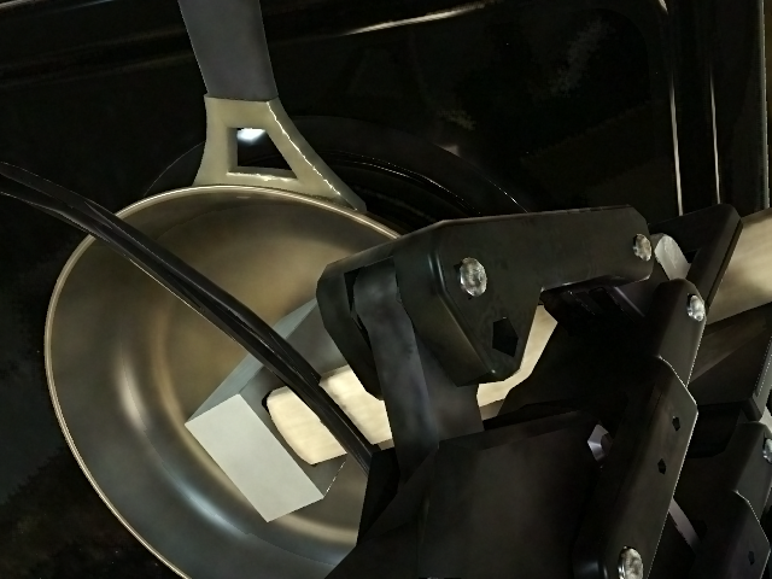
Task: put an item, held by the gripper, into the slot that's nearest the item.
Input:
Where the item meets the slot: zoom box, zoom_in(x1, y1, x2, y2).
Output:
zoom_in(200, 310, 390, 500)
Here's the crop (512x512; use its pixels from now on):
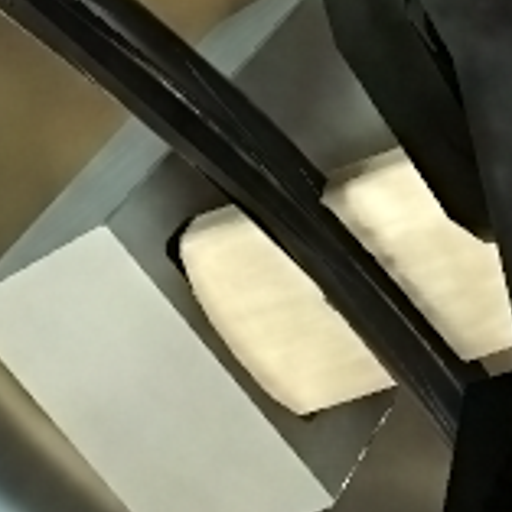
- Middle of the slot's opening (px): [248, 320]
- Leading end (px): [226, 323]
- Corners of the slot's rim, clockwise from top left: [190, 212], [333, 387], [307, 428], [159, 249]
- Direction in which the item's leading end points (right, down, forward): [-0.80, 0.35, 0.48]
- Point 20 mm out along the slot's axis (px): [364, 261]
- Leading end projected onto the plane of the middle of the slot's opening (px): [223, 325]
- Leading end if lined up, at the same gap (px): [252, 318]

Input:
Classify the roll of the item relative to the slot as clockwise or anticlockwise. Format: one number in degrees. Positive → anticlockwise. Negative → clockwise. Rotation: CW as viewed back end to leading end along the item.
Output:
-1

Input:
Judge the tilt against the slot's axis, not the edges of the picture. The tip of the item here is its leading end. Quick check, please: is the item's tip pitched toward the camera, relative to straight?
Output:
Yes

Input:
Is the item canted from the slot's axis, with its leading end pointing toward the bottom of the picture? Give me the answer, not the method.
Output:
No

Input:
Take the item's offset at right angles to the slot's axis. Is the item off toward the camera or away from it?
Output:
toward
